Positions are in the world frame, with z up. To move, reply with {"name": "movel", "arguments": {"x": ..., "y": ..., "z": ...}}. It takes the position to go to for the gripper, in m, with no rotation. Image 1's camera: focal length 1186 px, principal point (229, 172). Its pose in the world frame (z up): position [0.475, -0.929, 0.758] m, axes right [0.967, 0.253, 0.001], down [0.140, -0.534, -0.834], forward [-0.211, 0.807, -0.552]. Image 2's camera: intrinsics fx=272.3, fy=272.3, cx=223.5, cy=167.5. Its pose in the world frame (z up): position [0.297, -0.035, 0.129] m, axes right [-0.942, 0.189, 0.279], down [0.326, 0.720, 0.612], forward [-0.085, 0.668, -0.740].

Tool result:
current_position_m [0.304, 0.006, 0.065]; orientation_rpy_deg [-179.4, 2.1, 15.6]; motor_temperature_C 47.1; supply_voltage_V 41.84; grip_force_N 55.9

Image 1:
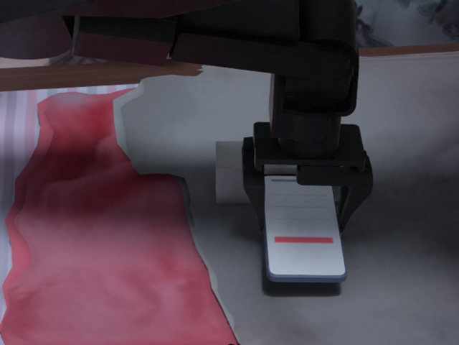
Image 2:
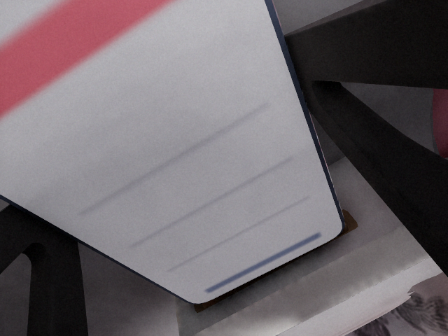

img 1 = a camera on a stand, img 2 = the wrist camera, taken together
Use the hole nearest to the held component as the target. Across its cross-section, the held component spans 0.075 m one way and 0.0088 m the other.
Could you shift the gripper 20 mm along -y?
{"name": "movel", "arguments": {"x": 0.304, "y": -0.014, "z": 0.065}}
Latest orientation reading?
[-179.4, 2.1, 15.6]
